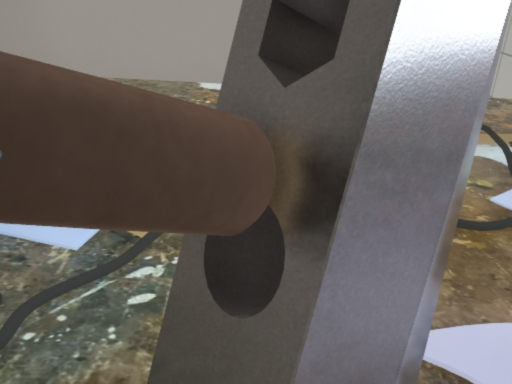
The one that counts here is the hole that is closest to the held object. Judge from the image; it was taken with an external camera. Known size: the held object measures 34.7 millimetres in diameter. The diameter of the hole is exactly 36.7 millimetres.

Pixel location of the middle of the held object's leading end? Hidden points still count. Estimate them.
(239, 177)
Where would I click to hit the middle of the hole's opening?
(240, 255)
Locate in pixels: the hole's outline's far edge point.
(204, 247)
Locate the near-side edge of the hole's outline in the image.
(284, 264)
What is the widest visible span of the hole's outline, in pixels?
124 px
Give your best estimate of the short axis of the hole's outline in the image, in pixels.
81 px
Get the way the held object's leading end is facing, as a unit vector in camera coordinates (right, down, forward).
[0.73, 0.10, 0.68]
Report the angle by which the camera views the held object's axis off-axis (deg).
49 degrees
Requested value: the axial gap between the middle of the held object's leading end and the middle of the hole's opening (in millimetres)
5 mm
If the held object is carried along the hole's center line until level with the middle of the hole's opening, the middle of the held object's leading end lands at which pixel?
(252, 179)
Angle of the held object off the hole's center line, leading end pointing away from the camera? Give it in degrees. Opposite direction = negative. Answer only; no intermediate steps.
1
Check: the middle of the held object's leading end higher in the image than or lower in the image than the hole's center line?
higher
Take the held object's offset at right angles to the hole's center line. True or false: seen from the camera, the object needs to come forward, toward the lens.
False
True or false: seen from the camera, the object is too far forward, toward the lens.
True
